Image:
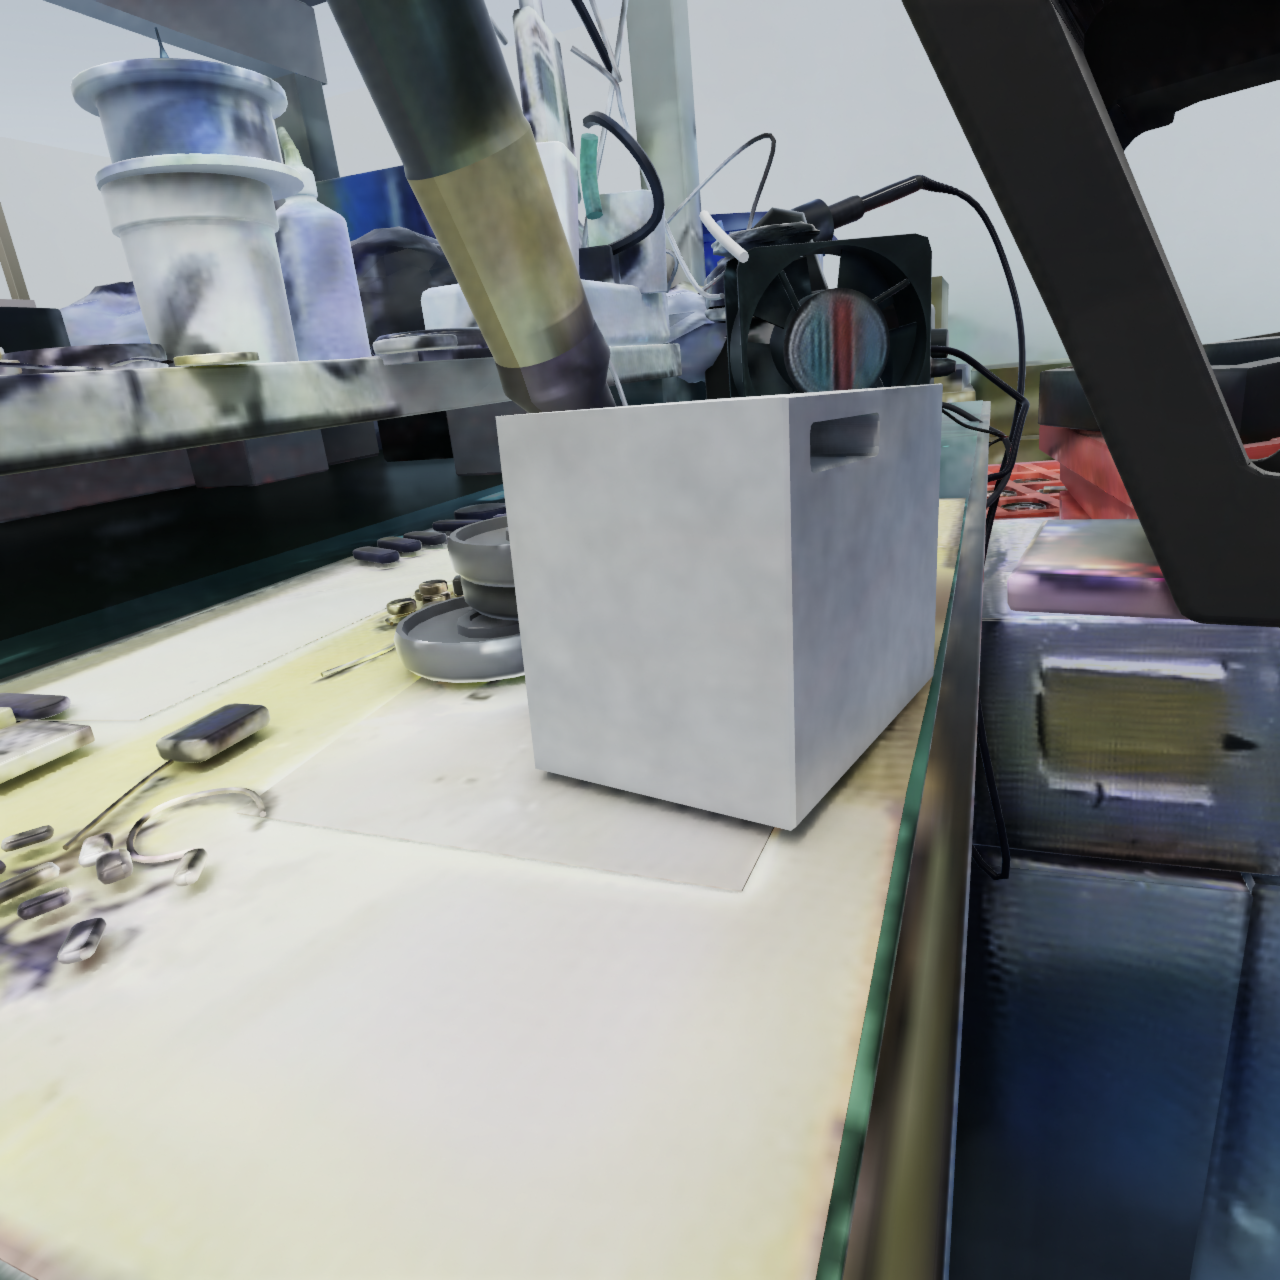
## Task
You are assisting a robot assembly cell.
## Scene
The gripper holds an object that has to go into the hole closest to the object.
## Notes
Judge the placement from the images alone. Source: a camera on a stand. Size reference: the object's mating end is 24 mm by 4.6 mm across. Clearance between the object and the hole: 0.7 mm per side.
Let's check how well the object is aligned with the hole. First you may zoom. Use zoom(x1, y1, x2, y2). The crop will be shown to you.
zoom(750, 330, 1280, 860)
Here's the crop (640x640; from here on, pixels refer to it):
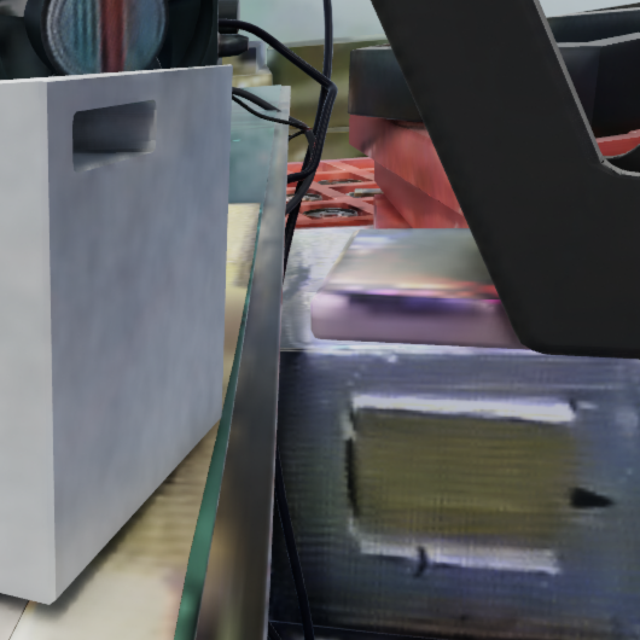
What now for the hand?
Turn the object 8° clockwise, as seen from its back end. Shift the object 15.2 mm up in the image and 7.1 mm closer to the camera. Then push it straight in.
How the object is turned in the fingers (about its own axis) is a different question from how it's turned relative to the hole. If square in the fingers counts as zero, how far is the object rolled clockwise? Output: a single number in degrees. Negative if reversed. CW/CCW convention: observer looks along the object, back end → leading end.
-11
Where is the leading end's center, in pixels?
(331, 280)
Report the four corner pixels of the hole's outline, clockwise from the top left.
(72, 112), (156, 99), (156, 151), (72, 174)
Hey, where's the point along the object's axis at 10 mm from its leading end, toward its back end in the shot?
(441, 282)
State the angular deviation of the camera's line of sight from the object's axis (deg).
81
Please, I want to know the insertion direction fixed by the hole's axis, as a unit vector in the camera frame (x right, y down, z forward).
[-0.83, -0.10, 0.55]
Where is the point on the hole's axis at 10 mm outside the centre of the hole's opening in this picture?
(212, 130)
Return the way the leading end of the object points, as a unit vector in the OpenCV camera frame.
[-0.83, -0.07, 0.56]
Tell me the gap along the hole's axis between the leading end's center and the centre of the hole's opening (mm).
21.3
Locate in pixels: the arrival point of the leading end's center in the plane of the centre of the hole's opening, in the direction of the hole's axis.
(133, 271)
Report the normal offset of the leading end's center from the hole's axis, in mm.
16.8
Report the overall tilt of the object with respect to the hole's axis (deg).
2
